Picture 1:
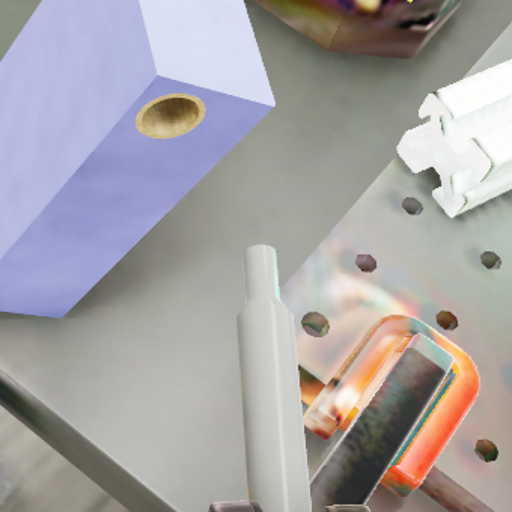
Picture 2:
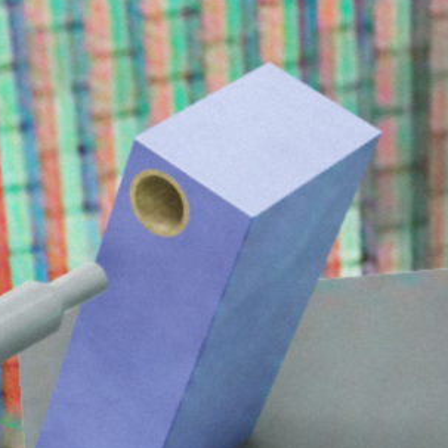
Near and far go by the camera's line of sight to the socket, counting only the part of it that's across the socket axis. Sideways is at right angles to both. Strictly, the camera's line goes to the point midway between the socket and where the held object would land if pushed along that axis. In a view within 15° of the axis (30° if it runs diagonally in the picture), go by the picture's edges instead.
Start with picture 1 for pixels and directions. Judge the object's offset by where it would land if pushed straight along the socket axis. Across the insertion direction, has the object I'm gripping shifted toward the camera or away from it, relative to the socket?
It has shifted away from the camera.
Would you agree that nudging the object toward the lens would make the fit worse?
No
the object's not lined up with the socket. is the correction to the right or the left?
to the left
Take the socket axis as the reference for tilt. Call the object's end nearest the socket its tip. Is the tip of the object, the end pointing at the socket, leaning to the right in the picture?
Yes
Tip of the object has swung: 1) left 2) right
2
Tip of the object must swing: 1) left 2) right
1
